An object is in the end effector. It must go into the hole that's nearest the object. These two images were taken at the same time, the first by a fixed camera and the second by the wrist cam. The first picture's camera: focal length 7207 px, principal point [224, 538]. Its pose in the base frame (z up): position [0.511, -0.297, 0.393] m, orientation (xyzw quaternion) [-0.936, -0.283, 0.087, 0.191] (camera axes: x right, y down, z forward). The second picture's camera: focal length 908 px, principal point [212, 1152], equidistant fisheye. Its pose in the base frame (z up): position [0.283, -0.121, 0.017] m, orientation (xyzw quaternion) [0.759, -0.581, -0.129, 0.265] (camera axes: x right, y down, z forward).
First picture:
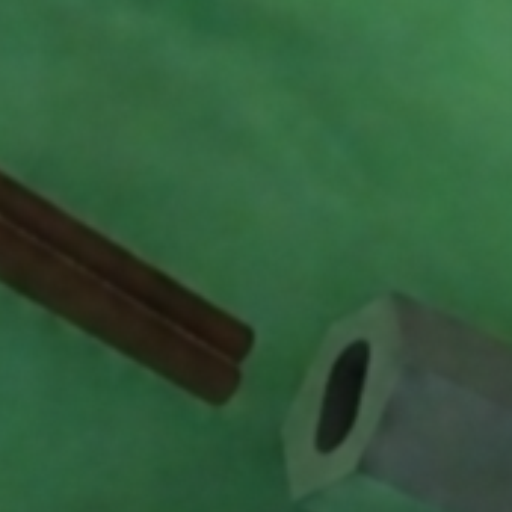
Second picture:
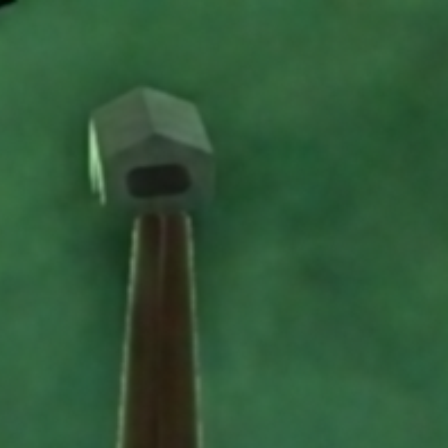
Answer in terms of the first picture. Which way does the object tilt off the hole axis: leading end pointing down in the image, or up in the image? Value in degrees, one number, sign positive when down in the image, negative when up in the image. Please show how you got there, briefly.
Leading end at [236, 370]
20 mm back along its center line: [33, 246]
If it were straight, that would be at [24, 271]
The difference has a component of 26.2 px up in the image
At about 12.76 px/mm, that's 26.2 / 12.76 = 2.1 mm
Its tail end leans asin(2.1 / 20) = 6° that way, so its leading end points down in the image
Answer: 6
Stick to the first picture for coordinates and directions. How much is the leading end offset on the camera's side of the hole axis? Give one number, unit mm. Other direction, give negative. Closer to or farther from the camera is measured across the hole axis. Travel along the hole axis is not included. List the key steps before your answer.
The first picture: leading end at [236, 370], hole at [342, 396]
The second picture: leading end at [162, 220], hole at [157, 181]
Let g be the gap along the axis, d the offset away from the first picture's camera, and s the offset downward in the first picture
s ≈ 1.6 mm
In the first picture it looks 8.5 mm out along the axis: 0.91 g + 0.42 d = 8.5
In the second picture it looks -0.8 mm across the axis (right is positive): -0.61 d + 0.79 s = -0.8
Solving: g = 7.8 mm, d = 3.4 mm
Answer: -3.4
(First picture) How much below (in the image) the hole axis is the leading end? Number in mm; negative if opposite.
1.6
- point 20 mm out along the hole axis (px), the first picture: [131, 298]
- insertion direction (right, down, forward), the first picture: [0.83, 0.38, 0.41]
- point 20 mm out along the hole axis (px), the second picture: [172, 238]
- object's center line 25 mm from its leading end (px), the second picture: [161, 303]
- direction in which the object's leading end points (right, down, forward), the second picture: [-0.02, -1.00, 0.02]
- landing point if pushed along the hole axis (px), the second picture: [157, 199]
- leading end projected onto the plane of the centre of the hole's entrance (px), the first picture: [317, 407]
